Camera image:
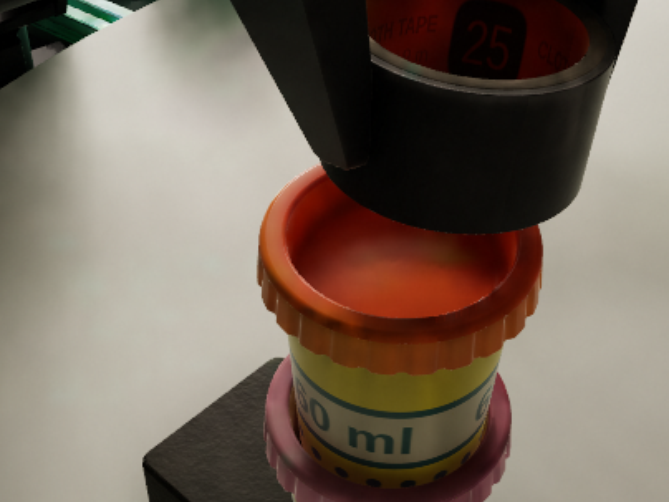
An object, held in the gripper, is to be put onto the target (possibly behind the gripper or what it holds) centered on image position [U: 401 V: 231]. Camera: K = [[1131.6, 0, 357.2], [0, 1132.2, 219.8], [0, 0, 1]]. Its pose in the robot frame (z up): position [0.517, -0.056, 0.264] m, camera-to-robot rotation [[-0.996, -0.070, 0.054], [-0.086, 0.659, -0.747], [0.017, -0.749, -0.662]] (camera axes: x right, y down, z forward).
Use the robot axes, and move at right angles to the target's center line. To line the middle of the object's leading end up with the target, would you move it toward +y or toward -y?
+y
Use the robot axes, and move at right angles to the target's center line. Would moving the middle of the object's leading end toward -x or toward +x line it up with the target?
+x
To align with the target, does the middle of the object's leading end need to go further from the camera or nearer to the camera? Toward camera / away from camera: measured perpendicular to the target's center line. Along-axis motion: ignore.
nearer
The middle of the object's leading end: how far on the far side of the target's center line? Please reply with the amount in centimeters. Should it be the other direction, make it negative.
+0.73
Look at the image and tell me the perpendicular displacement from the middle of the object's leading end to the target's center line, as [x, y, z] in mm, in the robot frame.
[7.4, 7.3, 0.0]
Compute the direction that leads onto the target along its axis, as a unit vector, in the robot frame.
[0.00, 0.00, -1.00]
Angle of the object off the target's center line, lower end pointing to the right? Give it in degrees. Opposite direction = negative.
-4
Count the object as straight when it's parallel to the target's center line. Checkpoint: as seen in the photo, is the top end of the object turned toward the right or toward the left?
right
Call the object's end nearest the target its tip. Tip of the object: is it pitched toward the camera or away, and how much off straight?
Toward, 6°
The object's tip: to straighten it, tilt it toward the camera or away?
Away, by 6°.
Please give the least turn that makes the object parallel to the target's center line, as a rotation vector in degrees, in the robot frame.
[-6, 4, 0]
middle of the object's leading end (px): (449, 156)
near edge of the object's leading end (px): (446, 235)
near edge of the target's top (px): (391, 336)
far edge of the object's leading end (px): (451, 90)
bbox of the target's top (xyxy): [258, 145, 542, 335]
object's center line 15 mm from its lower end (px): (462, 79)
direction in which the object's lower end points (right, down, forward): [-0.10, 0.81, 0.58]
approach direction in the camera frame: [-0.02, 0.75, 0.66]
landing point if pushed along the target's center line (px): (444, 207)
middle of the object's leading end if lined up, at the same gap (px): (403, 180)
